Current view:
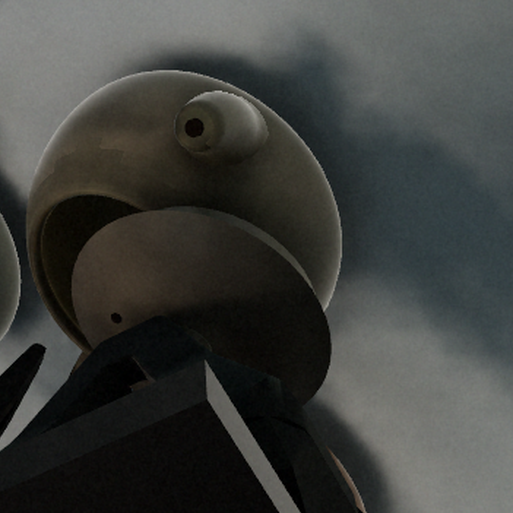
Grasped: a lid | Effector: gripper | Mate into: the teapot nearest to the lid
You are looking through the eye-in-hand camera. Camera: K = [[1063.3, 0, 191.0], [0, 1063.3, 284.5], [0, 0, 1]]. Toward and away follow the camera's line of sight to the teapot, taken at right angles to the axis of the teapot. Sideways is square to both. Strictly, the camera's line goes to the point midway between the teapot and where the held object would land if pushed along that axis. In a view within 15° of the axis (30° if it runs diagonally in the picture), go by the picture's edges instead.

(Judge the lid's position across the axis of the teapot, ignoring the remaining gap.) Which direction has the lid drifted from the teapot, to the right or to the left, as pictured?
It has drifted to the right.

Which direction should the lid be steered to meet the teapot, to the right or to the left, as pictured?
It should be steered to the left.

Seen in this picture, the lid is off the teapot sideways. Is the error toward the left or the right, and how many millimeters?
Toward the right, 14.5 mm

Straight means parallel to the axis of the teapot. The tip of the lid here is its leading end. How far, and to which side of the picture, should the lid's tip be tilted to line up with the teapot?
9.9° to the right

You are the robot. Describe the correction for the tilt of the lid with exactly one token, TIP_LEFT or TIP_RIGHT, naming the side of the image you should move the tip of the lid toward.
TIP_RIGHT

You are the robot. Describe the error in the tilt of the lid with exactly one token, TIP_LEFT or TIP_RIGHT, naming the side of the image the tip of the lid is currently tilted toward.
TIP_LEFT

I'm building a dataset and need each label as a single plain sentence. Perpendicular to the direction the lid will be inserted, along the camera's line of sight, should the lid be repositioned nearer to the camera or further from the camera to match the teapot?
It should be repositioned further from the camera.

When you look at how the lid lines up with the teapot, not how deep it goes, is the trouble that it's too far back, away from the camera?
No
